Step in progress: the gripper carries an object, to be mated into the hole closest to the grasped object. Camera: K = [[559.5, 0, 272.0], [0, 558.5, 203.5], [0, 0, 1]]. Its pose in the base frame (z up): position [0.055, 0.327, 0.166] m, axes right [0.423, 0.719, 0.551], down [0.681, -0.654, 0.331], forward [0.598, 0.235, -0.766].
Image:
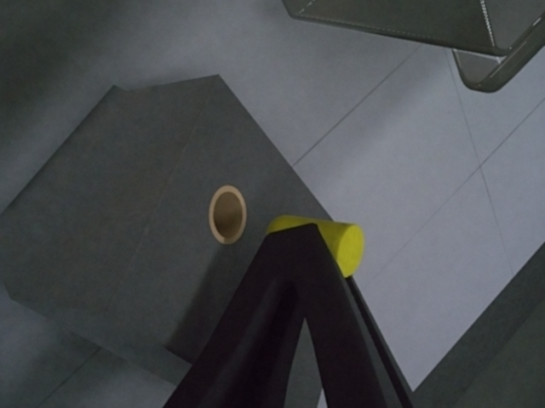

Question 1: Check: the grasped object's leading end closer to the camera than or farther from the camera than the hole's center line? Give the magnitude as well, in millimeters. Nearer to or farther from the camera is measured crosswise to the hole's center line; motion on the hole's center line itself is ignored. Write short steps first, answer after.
Leading end at (270, 231), hole at (228, 214)
Gap along the axis ≈ 15.1 mm
Pushed straight in, it lands at (226, 230)
Its miss has a component of 1.8 px closer to the camera
Scale that way ≈ 2.26 px/mm
Offset = 1.8 / 2.26 = 0.8 mm
Answer: 0.8 mm closer
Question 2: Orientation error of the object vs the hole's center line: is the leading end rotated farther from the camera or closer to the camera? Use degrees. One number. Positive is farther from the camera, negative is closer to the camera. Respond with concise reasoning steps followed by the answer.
If it were straight, the object would be seen about 55° from end-on
It's seen about 55° from end-on
Its rear end leans 55 - 55 = 0°
Answer: 0
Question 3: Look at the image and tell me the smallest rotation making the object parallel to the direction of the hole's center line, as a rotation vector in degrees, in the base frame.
[-8, -5, 3]
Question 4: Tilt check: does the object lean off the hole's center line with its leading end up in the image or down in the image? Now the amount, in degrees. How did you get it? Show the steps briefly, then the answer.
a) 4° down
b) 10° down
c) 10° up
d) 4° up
Leading end at (270, 231)
20 mm back along its center line: (335, 247)
If it were straight, that would be at (337, 233)
The difference has a component of 14.1 px down in the image
At about 4.08 px/mm, that's 14.1 / 4.08 = 3.5 mm
Its rear end leans asin(3.5 / 20) = 10° that way, so its leading end points up in the image
Answer: c
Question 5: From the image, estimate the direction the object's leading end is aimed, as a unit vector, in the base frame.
[-0.10, -0.33, -0.94]
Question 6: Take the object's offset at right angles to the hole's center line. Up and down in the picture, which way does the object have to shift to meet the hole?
Up
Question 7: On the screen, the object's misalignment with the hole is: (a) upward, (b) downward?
(b) downward
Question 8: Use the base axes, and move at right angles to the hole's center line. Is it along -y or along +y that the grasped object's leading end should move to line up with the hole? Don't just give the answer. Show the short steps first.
Move down in the image ≈ -4.4 mm, along [0.65, -0.67, 0.35]
Move farther from the camera ≈ 0.8 mm, along [0.76, 0.58, -0.30]
y: -4.4 × -0.67 + 0.8 × 0.58 = 3.4 mm
Answer: +y
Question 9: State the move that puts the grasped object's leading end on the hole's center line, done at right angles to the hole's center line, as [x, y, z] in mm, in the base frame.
[-2.3, 3.4, -1.8]
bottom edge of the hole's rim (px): (228, 238)
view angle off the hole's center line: 51°
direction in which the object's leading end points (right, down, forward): [-0.79, -0.16, 0.58]
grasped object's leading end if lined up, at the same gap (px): (272, 215)
